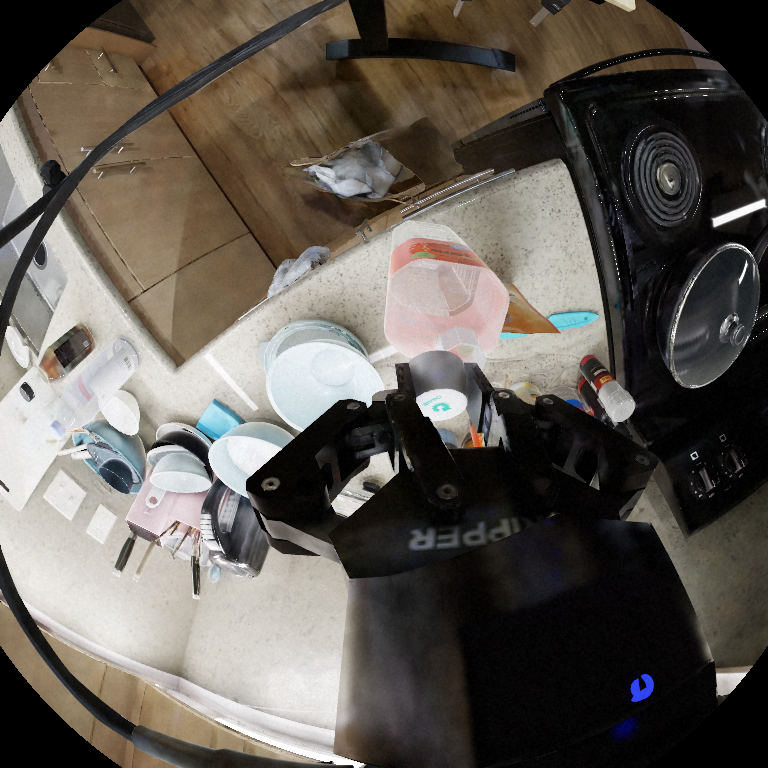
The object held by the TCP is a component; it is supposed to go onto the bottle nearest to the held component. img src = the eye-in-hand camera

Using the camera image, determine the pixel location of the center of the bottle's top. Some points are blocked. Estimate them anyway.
(462, 363)
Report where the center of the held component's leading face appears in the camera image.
(434, 370)
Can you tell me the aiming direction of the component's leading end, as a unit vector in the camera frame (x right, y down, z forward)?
[-0.01, -0.79, 0.61]
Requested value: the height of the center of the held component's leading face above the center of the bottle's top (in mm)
5.3
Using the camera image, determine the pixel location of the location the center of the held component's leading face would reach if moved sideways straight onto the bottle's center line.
(464, 368)
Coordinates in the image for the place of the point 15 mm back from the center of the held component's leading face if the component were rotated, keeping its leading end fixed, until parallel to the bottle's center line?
(437, 387)
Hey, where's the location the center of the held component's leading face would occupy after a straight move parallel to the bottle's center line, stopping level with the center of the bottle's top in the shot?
(433, 365)
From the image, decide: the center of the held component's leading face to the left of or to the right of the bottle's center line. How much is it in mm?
16.1 mm left
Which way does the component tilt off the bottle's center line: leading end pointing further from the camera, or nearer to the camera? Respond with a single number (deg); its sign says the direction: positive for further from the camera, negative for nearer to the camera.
-16
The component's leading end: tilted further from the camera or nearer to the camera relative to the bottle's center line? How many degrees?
16° nearer
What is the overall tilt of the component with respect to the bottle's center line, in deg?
16
